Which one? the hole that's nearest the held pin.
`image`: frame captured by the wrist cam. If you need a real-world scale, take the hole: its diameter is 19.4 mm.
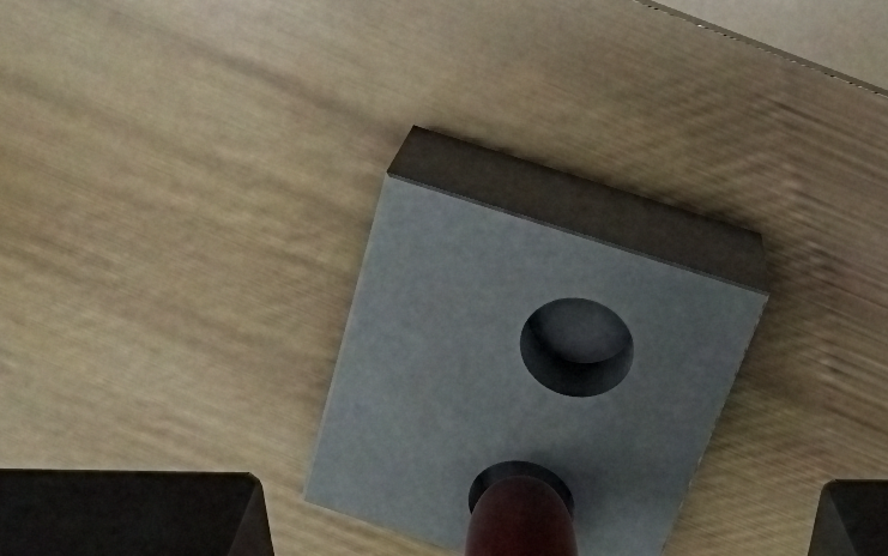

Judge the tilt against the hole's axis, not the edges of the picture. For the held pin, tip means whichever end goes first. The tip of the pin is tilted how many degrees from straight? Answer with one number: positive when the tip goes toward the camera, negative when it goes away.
-18°
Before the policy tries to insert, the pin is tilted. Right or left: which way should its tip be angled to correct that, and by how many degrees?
Right, 5 degrees
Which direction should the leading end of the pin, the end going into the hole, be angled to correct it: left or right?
right
